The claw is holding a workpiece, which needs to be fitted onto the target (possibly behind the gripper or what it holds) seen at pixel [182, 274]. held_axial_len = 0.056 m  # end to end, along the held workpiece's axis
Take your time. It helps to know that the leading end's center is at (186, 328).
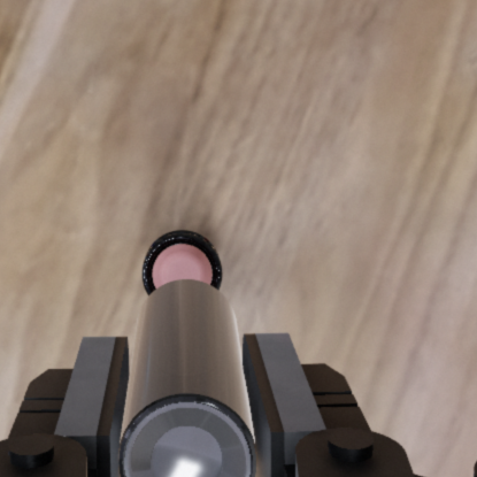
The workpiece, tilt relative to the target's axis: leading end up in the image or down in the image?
Up
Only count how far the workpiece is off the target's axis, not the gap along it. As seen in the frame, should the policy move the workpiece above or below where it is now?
Above
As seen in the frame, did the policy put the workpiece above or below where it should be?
Below
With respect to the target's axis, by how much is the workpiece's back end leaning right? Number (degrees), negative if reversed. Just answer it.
0
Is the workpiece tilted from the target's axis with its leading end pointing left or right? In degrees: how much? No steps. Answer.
0°
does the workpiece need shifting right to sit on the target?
no
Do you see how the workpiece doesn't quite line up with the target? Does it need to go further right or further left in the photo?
It needs to go further left.
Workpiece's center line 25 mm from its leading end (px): (187, 377)
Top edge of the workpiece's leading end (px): (186, 279)
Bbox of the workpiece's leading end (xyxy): [136, 279, 236, 377]
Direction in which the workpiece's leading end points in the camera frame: [0.02, -0.08, 1.00]
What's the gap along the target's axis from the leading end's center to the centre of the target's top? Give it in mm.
Can't tell exactly when looking along the axis: roughly 0 to 13 mm. A side view would help.
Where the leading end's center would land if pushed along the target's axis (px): (186, 326)
